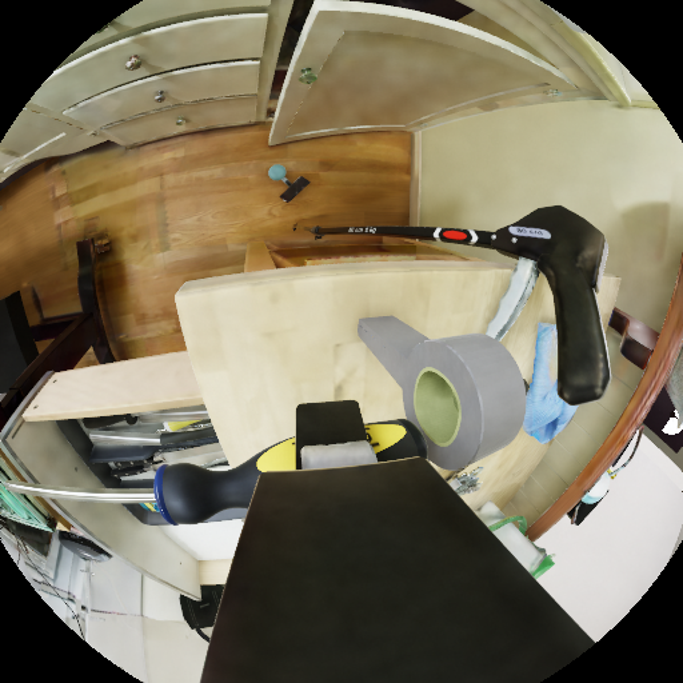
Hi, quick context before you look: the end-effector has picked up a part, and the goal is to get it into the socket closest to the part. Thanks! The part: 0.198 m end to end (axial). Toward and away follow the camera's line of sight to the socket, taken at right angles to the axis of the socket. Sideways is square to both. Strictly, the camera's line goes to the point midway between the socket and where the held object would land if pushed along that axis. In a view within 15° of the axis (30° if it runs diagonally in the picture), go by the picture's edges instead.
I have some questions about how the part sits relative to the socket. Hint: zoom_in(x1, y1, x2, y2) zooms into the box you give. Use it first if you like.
zoom_in(190, 220, 570, 600)
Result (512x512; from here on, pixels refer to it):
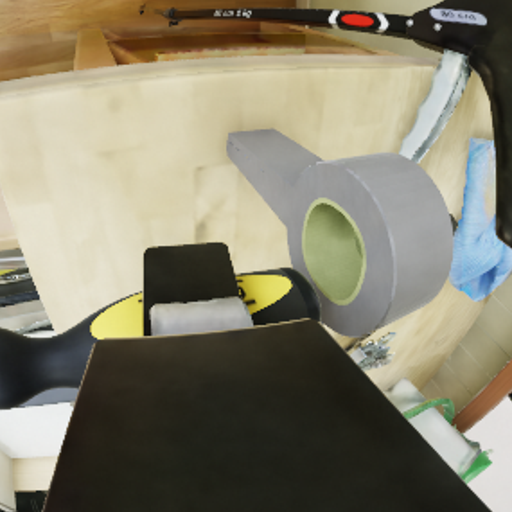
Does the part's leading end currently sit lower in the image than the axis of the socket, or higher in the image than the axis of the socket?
Lower
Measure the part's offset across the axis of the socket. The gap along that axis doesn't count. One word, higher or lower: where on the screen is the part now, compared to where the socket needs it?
lower
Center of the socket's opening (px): (330, 252)
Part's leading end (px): (307, 302)
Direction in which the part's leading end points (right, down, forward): [0.94, -0.13, 0.30]
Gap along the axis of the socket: 8.9 mm
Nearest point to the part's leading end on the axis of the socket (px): (305, 259)
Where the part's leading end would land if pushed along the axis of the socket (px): (331, 293)
